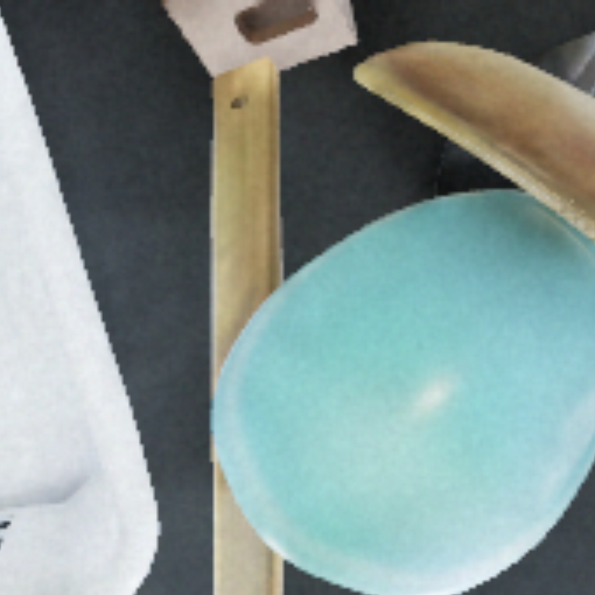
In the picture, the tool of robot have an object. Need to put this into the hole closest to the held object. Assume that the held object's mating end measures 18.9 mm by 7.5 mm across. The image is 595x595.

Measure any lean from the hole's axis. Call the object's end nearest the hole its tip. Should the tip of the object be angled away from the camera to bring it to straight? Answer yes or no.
yes
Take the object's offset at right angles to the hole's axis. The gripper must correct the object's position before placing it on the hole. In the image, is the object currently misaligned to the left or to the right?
To the left
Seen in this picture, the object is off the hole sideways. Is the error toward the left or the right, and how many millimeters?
Toward the left, 9 mm
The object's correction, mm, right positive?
9 mm
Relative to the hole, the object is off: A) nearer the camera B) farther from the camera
B
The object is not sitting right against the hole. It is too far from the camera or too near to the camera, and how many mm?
Too far from the camera, by 11 mm.
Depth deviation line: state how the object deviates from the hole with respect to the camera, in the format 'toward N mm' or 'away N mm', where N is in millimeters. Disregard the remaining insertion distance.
away 11 mm
